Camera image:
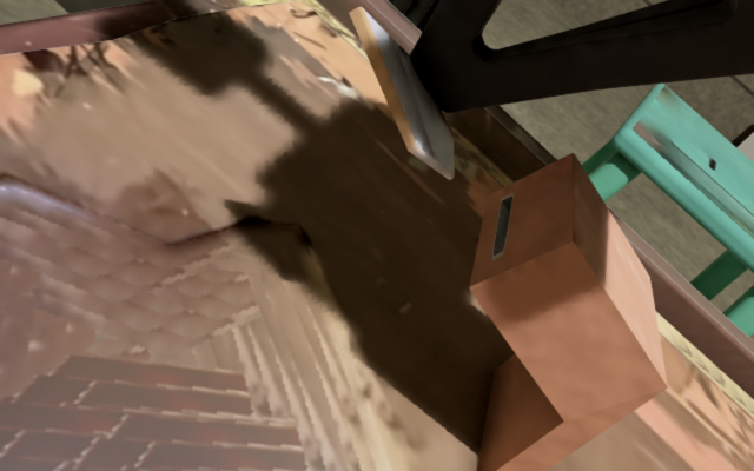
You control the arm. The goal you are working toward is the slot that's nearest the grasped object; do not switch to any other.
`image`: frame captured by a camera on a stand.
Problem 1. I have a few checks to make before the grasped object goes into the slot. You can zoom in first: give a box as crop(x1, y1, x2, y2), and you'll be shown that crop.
crop(200, 0, 610, 410)
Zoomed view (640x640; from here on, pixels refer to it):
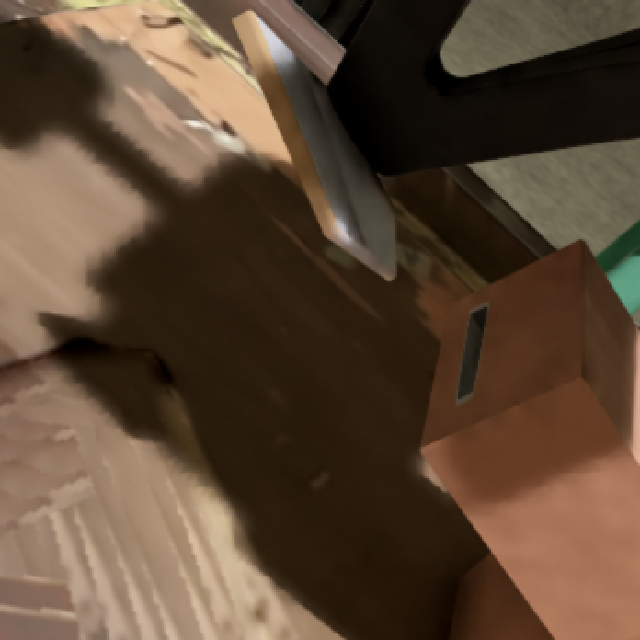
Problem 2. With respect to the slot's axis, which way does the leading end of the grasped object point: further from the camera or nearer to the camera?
further
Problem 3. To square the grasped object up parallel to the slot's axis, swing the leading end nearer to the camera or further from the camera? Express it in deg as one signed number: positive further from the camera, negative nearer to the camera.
-11
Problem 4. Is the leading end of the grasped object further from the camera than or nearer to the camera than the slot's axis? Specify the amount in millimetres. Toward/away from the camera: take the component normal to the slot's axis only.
3 mm nearer
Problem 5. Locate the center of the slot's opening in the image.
(472, 350)
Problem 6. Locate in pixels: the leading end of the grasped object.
(395, 266)
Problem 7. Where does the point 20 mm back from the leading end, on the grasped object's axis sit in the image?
(325, 153)
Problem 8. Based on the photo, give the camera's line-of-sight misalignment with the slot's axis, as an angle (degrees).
67
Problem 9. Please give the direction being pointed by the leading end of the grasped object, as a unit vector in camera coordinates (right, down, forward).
[0.51, 0.70, 0.50]
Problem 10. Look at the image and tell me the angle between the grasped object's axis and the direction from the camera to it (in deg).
61
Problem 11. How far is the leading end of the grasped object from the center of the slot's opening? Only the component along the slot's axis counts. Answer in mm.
19 mm
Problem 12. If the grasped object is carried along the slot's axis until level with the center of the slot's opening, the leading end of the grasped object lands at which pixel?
(463, 366)
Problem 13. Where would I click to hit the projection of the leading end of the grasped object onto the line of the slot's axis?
(405, 251)
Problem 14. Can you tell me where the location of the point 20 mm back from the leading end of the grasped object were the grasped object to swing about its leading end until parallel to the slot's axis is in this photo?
(315, 149)
